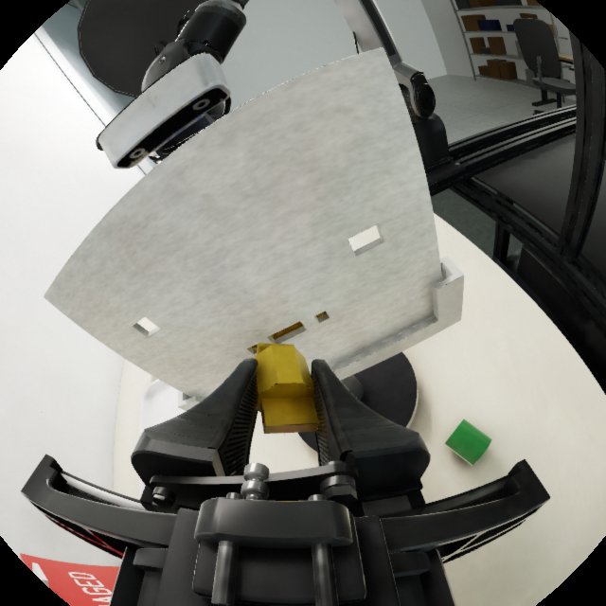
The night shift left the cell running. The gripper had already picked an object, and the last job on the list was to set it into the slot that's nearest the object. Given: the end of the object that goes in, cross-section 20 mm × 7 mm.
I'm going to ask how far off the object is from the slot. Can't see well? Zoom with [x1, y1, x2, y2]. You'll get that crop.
[170, 250, 380, 460]
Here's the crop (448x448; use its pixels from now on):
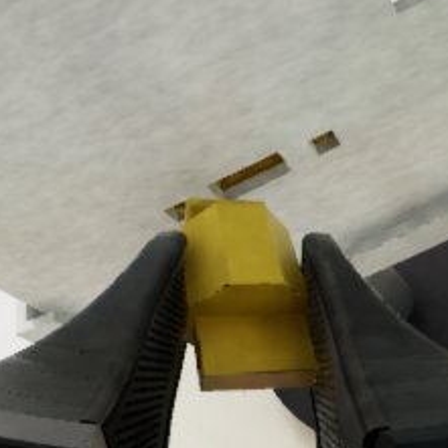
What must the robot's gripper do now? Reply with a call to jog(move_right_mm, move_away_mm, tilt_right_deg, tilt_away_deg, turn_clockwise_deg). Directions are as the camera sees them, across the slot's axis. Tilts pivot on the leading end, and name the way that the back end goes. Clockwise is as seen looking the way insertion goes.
jog(7.9, 5.6, -2, 14, -41)
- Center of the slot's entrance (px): x=249, y=179
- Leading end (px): x=224, y=208
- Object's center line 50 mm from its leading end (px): x=258, y=370
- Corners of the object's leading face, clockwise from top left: x=186, y=195, x=265, y=198, x=261, y=220, x=184, y=217
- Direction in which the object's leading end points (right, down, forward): [-0.20, -0.48, 0.85]
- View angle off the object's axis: 39°
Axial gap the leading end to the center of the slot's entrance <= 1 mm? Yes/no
No
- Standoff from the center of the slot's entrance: 12.7 mm
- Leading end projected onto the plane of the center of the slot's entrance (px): x=218, y=171
